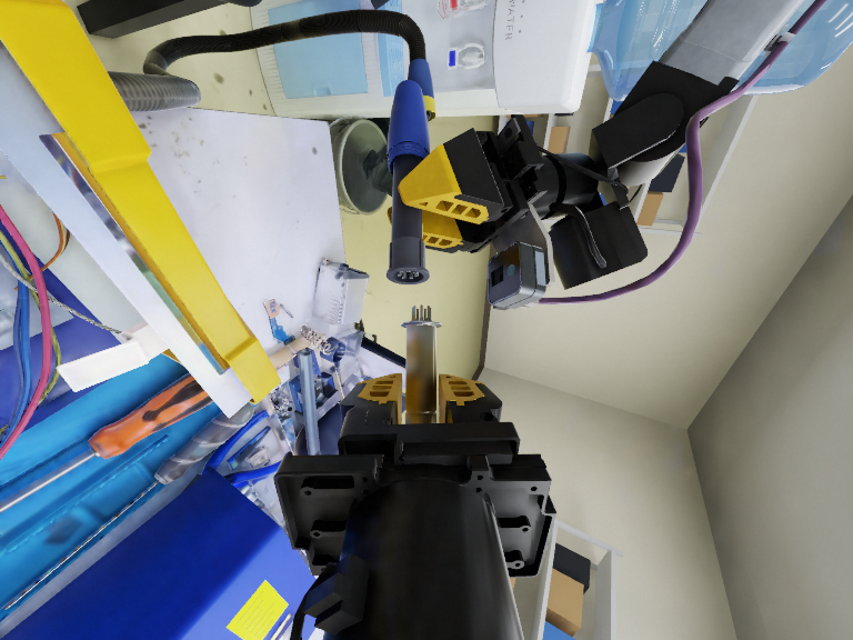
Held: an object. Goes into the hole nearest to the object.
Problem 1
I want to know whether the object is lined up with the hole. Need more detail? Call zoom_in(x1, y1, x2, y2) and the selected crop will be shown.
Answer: zoom_in(350, 240, 500, 390)
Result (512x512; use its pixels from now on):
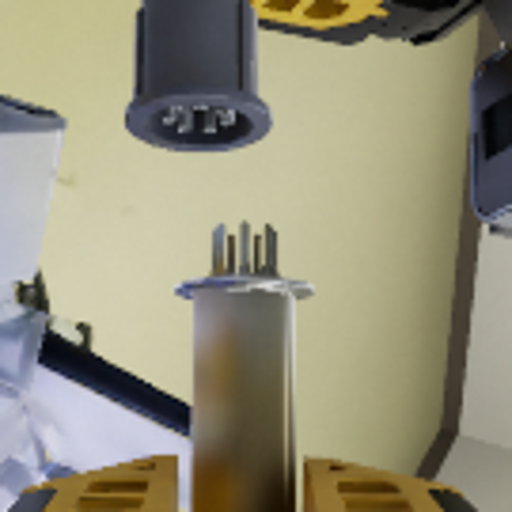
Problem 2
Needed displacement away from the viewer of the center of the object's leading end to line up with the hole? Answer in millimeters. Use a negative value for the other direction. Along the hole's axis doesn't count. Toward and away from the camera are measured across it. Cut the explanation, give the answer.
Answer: -9.6
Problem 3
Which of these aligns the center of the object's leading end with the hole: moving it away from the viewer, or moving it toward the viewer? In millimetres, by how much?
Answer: toward, 9.6 mm
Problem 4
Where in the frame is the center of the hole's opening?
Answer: [198, 126]
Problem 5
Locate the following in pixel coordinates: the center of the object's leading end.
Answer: [244, 227]
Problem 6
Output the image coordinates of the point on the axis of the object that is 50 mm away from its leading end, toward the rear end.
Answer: [243, 473]
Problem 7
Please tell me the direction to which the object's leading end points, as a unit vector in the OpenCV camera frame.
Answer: [0.00, -0.98, 0.18]
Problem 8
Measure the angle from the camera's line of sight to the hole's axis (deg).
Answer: 68 deg
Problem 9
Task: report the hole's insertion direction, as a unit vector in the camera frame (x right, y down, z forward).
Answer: [-0.01, -0.97, 0.24]
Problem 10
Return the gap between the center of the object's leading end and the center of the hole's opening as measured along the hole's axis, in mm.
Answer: 18.5 mm
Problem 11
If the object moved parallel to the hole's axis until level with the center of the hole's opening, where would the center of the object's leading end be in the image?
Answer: [244, 144]
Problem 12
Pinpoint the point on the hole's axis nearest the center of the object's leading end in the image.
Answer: [197, 213]
